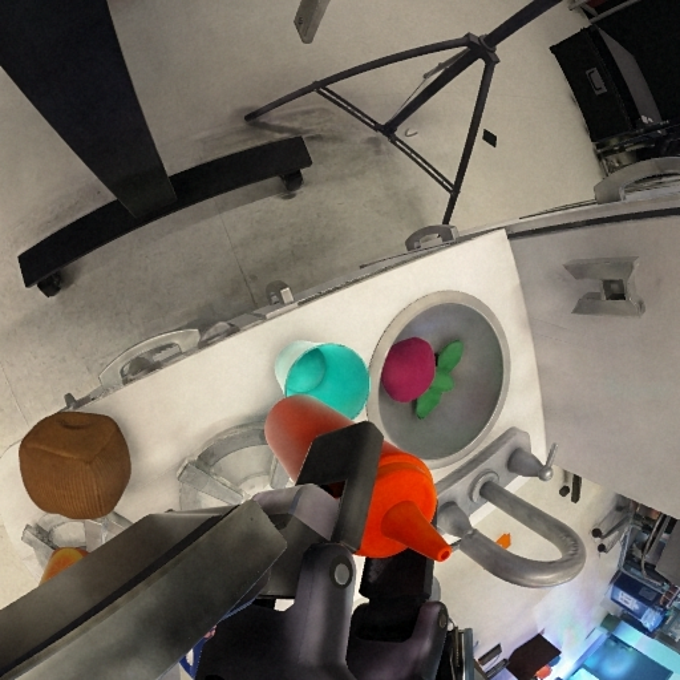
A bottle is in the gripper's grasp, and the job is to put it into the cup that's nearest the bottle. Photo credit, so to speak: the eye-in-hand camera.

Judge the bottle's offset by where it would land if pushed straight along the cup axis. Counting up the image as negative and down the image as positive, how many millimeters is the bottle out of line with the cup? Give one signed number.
+17.5 mm

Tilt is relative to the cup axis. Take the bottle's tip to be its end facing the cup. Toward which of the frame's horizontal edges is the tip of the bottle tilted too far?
Toward the bottom edge

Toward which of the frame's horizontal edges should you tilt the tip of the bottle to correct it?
Toward the top edge
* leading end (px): (298, 427)
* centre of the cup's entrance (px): (329, 388)
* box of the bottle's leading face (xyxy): [264, 393, 330, 459]
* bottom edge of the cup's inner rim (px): (329, 429)
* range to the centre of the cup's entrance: 17.8 cm
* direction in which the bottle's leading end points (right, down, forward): [-0.40, -0.04, 0.91]
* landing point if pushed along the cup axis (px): (295, 423)
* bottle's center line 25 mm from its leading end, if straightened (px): (310, 446)
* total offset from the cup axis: 25.9 mm
